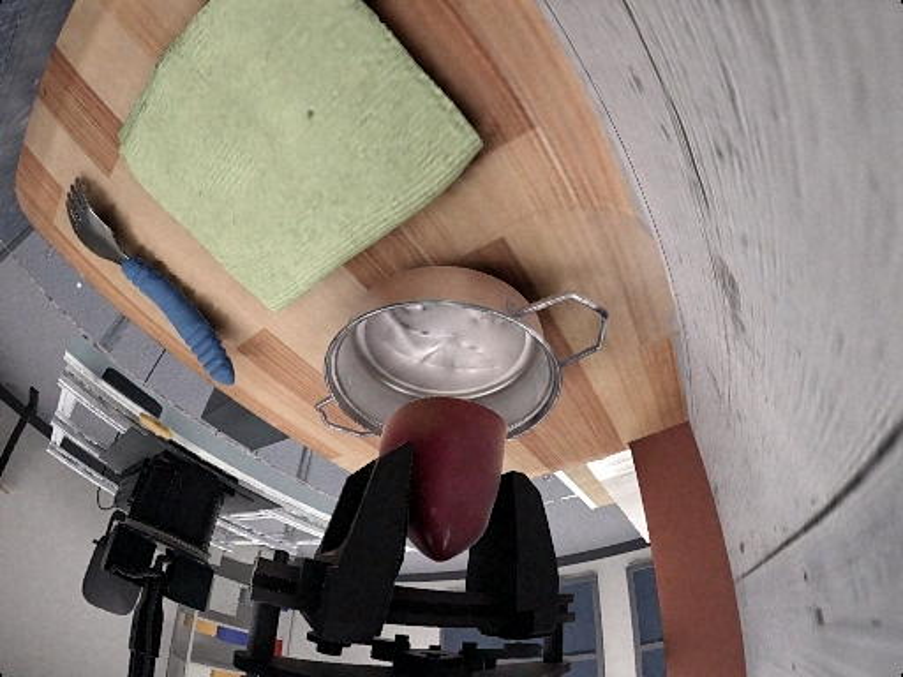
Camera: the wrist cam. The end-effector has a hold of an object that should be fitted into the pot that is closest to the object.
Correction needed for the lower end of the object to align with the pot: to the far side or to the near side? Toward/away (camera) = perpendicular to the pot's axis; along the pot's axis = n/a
Far side
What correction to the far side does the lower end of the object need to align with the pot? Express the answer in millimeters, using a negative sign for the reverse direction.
16
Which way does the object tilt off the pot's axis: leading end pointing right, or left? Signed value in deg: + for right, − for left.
-1
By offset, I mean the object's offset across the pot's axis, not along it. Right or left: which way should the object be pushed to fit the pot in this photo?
It should be pushed to the left.
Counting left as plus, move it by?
2 mm
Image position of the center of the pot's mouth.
x=440, y=394
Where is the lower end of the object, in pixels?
x=444, y=431
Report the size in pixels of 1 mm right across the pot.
2.5
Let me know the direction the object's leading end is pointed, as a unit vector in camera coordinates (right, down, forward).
[0.01, -0.71, 0.70]
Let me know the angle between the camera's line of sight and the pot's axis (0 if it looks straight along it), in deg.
54°
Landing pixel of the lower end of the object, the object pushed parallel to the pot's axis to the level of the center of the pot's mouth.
x=447, y=369
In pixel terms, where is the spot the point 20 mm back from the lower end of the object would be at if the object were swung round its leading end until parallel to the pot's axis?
x=441, y=486
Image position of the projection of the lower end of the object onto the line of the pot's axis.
x=437, y=453
